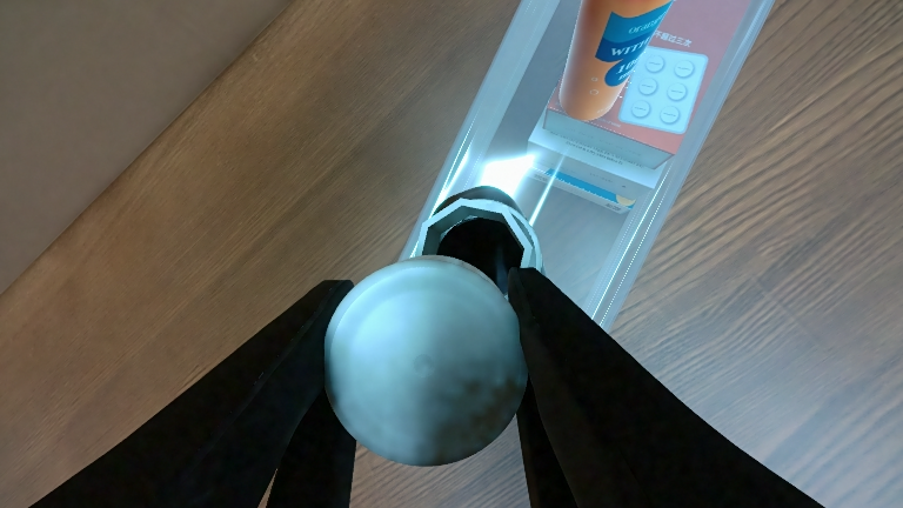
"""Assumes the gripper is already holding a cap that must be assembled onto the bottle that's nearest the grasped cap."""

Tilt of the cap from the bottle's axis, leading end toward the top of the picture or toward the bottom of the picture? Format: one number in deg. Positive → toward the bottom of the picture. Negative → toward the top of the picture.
-4
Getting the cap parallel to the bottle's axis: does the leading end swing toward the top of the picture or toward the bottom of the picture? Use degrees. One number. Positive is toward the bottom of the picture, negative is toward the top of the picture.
4
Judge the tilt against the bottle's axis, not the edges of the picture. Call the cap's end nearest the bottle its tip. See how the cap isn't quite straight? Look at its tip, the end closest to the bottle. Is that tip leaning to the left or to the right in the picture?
Left
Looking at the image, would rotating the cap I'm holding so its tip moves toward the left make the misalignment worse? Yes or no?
Yes
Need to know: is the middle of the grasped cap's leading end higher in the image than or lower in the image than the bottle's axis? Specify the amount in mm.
14.6 mm lower
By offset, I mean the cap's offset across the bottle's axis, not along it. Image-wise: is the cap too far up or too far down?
Too far down
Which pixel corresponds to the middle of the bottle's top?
(470, 257)
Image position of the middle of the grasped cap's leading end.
(432, 336)
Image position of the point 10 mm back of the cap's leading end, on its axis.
(427, 353)
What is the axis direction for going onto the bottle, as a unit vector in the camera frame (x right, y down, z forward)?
[0.19, 0.05, 0.98]
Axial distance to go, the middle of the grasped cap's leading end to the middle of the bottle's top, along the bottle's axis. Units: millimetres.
Unclear from nearly end-on: roughly 0 to 11 mm. A side view would help.
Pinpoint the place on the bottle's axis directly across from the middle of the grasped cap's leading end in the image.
(465, 256)
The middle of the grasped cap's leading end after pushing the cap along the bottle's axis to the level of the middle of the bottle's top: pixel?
(439, 330)
